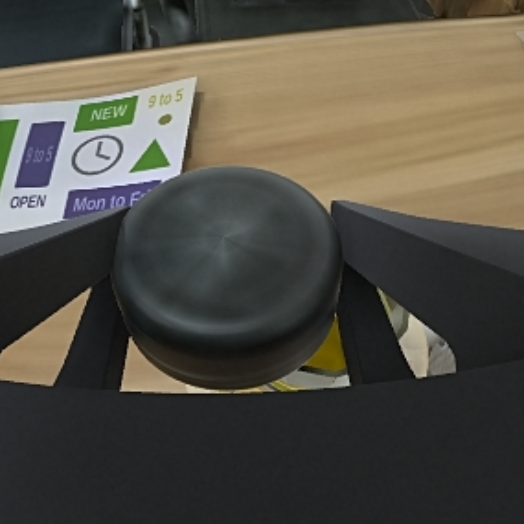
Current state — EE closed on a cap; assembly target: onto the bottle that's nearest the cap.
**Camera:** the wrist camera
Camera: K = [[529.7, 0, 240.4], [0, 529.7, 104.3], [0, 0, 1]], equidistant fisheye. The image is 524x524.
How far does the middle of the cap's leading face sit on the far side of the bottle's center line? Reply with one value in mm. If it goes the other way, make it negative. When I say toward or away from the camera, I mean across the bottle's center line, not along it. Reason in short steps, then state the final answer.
Lower end at (229, 295), bottle at (329, 295)
Gap along the axis ≈ 6.3 mm
Pushed straight on, it lands at (230, 306)
Its miss has a component of 20.6 px to the near side
Scale that way ≈ 4.41 px/mm
Offset = 20.6 / 4.41 = 4.7 mm
So: -4.7

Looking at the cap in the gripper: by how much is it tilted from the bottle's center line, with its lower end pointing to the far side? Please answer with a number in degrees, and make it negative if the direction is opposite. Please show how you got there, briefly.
Lower end at (229, 295)
10 mm back along its center line: (226, 265)
If it were straight, that would be at (227, 274)
The difference has a component of 9.6 px to the far side
At about 4.99 px/mm, that's 9.6 / 4.99 = 1.9 mm
Its top leans asin(1.9 / 10) = 11° that way, so its lower end points to the near side
So: -11

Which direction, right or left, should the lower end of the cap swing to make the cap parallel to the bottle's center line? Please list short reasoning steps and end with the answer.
Lower end at (229, 295)
10 mm back along its center line: (226, 265)
If it were straight, that would be at (227, 274)
The difference has a component of 2.0 px left
At about 5.52 px/mm, that's 2.0 / 5.52 = 0.4 mm
Its top leans asin(0.4 / 10) = 2° that way, so its lower end points right
So: left
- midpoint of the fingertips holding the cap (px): (231, 233)
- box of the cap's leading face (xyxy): [124, 217, 336, 392]
